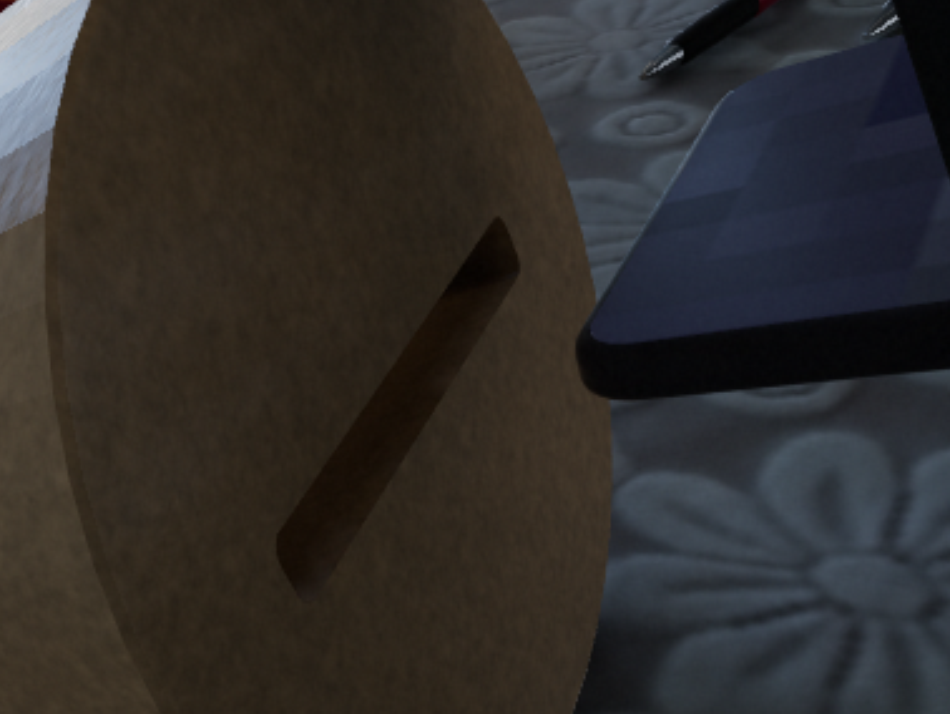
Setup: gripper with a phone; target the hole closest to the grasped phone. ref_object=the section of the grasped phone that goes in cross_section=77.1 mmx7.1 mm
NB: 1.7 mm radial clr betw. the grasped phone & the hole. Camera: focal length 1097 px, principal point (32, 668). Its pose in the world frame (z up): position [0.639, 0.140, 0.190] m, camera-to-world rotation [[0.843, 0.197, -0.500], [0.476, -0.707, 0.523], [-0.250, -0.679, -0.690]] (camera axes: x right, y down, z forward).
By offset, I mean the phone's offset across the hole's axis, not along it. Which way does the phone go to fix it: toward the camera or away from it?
Toward the camera, 24 mm.
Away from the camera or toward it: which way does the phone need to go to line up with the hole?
toward
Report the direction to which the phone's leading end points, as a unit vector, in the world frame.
[-0.96, 0.09, -0.28]
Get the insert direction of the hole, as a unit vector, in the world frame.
[-0.93, 0.07, -0.37]
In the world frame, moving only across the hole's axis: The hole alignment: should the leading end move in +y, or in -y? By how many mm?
-y, 27 mm
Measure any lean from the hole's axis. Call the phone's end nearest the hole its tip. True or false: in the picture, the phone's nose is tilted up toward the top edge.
True
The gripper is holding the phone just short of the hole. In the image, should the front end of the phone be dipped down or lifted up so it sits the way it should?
down
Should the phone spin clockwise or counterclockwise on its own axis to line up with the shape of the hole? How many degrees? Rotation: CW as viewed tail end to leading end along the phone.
counterclockwise, 1 degree
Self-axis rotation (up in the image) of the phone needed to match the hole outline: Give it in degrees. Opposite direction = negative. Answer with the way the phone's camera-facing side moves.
-1
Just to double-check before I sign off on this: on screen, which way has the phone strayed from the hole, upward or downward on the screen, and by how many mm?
Upward, 12 mm
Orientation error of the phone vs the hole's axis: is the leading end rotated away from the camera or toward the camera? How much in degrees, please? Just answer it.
toward, 1 degree
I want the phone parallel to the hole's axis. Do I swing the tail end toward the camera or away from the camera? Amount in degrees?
toward, 1 degree
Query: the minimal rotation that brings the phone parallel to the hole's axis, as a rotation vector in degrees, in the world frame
[-1, -6, 1]
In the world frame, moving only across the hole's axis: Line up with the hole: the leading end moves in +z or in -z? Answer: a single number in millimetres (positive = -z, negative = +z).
1
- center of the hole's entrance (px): (414, 387)
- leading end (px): (653, 226)
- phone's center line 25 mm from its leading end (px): (892, 178)
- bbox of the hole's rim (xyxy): [279, 217, 517, 604]
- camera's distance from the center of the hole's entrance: 16.2 cm
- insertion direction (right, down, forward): [-0.65, 0.02, 0.76]
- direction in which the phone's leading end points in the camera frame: [-0.69, -0.07, 0.72]
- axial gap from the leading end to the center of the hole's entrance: 24 mm
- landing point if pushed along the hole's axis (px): (480, 278)
